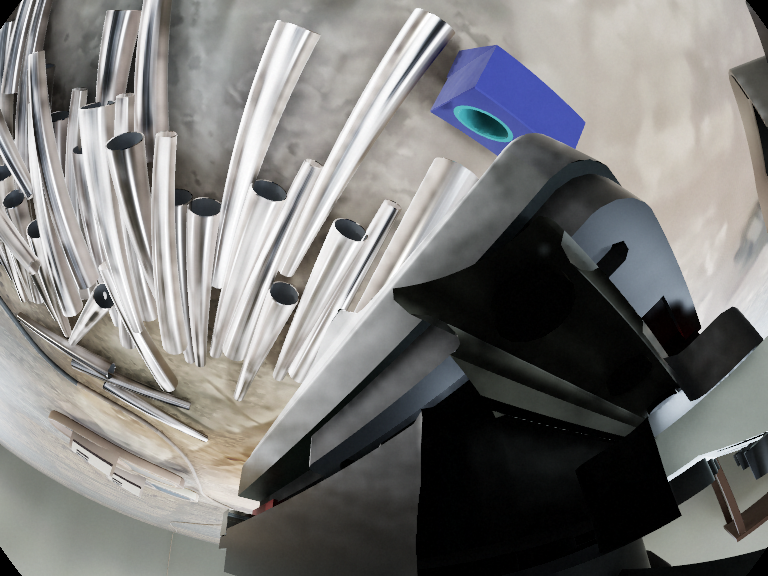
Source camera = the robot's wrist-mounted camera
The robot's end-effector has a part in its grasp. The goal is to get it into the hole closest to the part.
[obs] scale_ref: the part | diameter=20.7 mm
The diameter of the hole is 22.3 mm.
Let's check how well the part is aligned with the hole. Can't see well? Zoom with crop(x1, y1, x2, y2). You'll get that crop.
crop(360, 60, 560, 260)
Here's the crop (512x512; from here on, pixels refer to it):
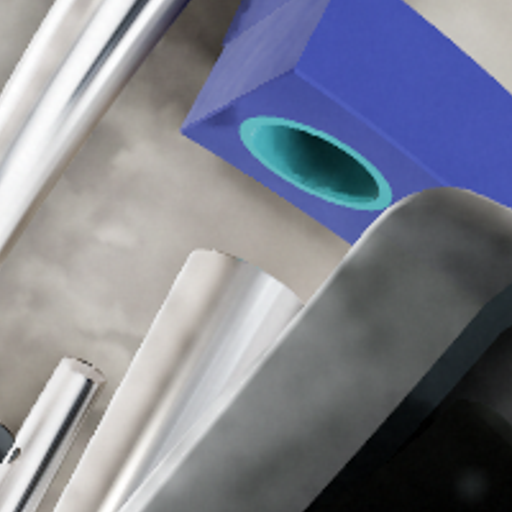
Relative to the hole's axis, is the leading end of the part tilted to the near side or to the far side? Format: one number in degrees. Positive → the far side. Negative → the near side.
5
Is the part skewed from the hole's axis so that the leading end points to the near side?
No
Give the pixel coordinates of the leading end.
(250, 285)
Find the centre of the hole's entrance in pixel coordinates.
(315, 165)
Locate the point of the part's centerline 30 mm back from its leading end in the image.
(156, 451)
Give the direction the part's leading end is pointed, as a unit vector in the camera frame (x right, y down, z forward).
[0.49, -0.86, -0.13]
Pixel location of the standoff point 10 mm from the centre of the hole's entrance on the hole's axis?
(289, 215)
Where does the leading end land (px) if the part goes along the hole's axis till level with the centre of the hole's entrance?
(312, 162)
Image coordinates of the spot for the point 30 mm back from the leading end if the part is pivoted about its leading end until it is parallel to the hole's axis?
(163, 455)
